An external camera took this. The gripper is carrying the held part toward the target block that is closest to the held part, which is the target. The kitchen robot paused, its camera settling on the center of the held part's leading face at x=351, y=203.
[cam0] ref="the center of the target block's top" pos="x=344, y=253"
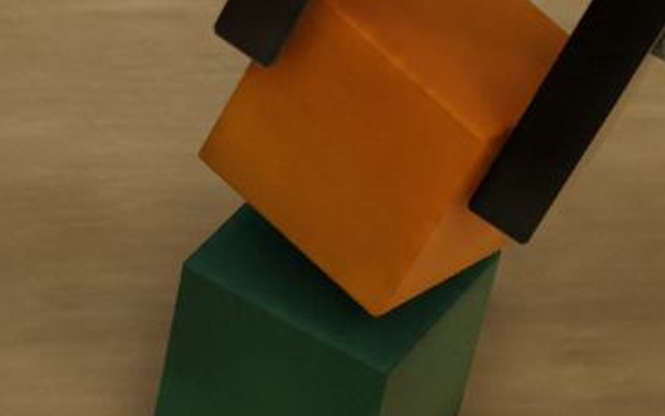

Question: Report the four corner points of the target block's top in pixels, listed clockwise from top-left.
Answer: x=179, y=261, x=303, y=141, x=506, y=246, x=387, y=373

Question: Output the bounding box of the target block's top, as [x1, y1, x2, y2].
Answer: [179, 141, 506, 373]

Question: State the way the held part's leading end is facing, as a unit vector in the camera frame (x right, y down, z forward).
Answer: [-0.41, 0.72, 0.56]

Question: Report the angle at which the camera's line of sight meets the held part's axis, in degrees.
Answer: 57 degrees

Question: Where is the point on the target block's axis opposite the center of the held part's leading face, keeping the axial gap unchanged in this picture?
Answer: x=352, y=217

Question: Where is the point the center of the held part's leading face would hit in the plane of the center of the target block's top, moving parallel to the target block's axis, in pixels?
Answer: x=343, y=239

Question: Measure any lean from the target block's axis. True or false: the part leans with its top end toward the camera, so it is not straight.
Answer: False

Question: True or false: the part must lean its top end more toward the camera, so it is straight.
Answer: True

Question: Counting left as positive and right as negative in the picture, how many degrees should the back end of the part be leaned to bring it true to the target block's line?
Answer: 15°

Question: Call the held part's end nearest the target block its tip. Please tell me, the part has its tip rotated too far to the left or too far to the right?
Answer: Too far to the left.

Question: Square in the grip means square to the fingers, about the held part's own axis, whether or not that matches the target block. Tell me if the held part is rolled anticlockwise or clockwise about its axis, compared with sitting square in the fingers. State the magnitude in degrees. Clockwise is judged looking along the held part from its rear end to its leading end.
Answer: clockwise, 13 degrees

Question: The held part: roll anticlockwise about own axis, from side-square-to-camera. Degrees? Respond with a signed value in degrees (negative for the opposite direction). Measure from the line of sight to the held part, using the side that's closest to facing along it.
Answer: -19

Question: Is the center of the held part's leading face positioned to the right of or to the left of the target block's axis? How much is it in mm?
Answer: left, 0.4 mm

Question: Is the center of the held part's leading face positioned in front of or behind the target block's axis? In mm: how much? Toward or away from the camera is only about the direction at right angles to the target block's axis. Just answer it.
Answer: behind, 2.2 mm

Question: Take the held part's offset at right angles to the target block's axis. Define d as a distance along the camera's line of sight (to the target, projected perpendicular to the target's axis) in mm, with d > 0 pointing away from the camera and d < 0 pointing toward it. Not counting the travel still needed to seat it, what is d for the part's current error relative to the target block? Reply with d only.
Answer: 2.2

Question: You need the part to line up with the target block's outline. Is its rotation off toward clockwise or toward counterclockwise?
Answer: It's off toward clockwise.

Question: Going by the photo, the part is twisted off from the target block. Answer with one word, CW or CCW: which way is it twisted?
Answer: CW
